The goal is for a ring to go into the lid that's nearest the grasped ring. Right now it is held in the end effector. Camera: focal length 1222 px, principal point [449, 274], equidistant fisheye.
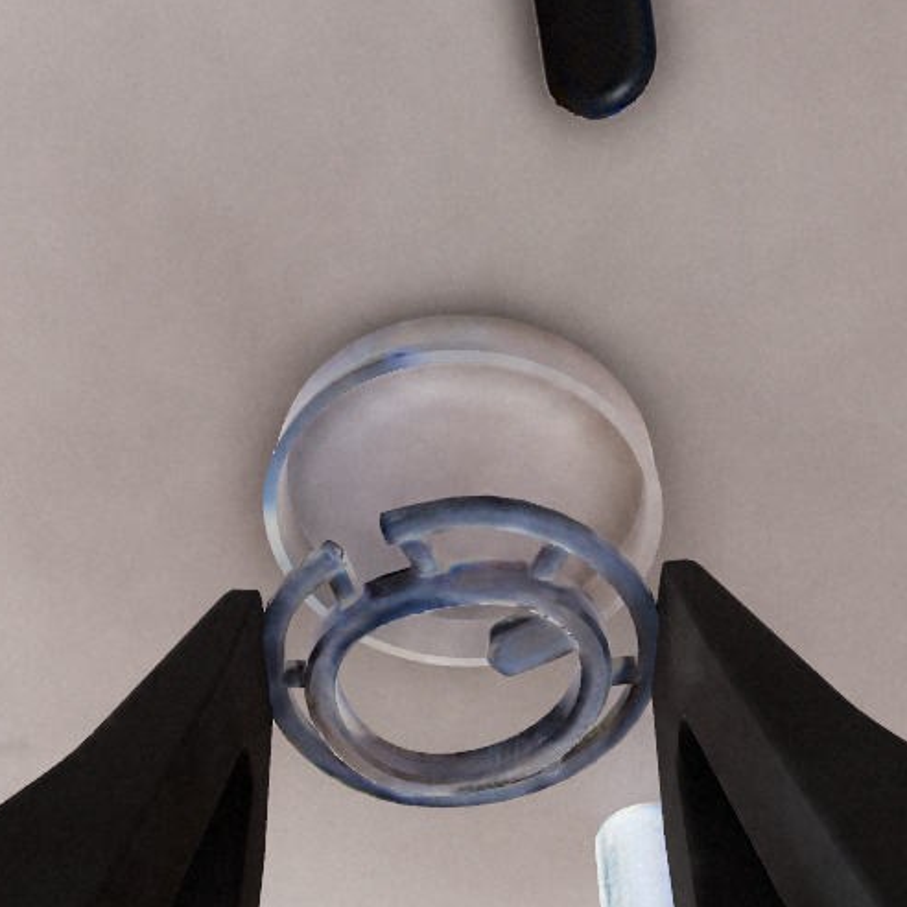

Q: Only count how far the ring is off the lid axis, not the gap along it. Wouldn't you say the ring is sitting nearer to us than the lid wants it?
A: Yes

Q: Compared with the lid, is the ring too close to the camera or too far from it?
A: Too close

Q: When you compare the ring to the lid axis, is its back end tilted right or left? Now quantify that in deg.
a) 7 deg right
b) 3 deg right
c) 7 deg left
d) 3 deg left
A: b

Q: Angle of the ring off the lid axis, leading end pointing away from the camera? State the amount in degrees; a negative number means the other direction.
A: 1
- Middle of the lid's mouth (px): [462, 523]
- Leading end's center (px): [452, 658]
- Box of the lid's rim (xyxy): [275, 362, 649, 658]
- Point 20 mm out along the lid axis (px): [455, 639]
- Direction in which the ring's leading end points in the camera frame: [-0.01, -0.42, 0.91]
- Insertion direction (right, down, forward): [0.04, -0.44, 0.90]
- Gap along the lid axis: 30 mm
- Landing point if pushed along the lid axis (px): [463, 476]
